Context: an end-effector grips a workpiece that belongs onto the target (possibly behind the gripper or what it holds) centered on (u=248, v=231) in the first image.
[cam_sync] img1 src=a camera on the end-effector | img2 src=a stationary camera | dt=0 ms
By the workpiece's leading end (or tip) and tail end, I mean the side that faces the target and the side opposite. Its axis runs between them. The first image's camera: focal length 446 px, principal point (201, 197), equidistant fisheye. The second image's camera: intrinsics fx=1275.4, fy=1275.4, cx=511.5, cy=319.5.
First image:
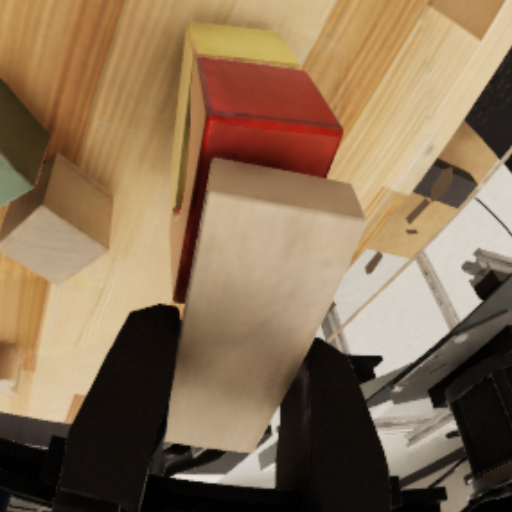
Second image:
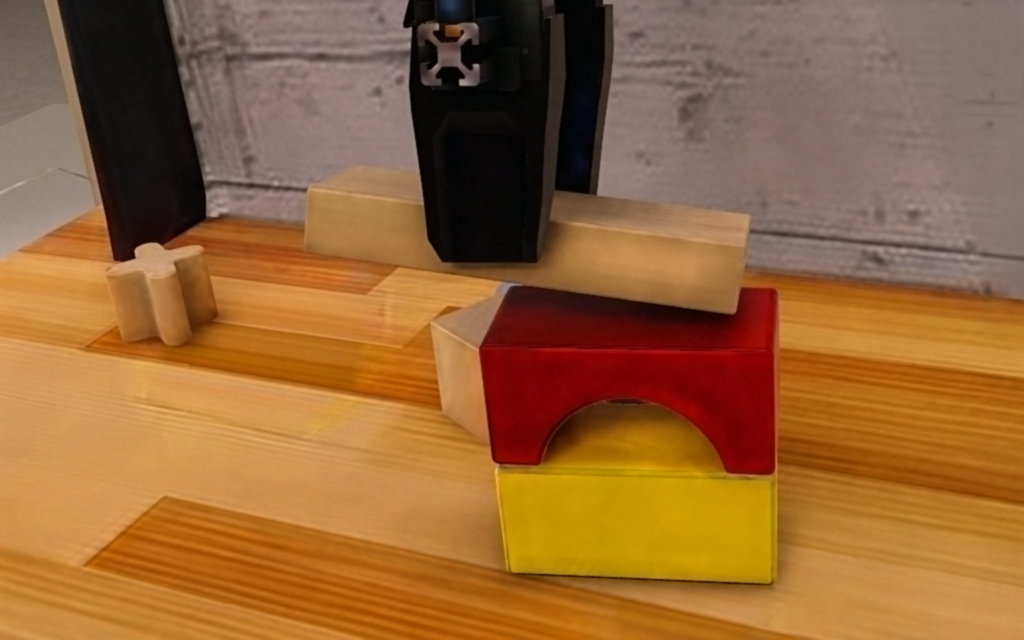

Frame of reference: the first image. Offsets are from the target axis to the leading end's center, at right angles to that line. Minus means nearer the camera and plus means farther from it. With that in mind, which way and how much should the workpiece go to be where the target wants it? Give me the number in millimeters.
-20.6 mm

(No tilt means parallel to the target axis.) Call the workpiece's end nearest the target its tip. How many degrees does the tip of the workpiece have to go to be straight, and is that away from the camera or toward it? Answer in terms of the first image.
11°, toward the camera

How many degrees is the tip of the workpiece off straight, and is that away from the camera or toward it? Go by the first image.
11°, away from the camera

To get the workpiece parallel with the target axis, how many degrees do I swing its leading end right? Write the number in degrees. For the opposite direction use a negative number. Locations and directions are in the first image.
-8

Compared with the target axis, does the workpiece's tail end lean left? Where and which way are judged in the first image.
Yes

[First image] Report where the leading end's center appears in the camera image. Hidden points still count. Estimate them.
(239, 322)

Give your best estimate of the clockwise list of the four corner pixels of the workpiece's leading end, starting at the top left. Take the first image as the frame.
(212, 155), (352, 182), (253, 417), (165, 404)

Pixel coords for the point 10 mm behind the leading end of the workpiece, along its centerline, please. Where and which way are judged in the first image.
(237, 353)

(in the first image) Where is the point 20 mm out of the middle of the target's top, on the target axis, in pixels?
(263, 299)

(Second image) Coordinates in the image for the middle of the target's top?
(631, 314)

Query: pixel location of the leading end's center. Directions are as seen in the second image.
(527, 266)

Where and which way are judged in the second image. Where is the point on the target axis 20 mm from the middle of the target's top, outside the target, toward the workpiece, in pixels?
(626, 228)

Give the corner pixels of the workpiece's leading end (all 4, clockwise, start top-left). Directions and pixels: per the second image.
(302, 254), (349, 225), (742, 279), (735, 315)

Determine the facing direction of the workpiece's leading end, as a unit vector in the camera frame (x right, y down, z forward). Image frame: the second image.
[-0.08, 0.95, 0.30]

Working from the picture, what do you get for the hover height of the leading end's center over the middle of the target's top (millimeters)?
11.5 mm

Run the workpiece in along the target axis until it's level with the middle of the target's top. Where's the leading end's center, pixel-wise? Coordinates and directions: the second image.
(531, 315)

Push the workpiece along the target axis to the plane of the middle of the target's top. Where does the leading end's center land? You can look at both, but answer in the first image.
(233, 287)

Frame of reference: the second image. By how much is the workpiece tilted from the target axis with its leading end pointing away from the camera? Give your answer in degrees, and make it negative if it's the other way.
-9

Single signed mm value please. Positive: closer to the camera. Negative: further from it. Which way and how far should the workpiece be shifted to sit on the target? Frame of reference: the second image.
3.6

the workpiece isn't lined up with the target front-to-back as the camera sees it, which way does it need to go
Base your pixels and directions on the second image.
forward, toward the camera
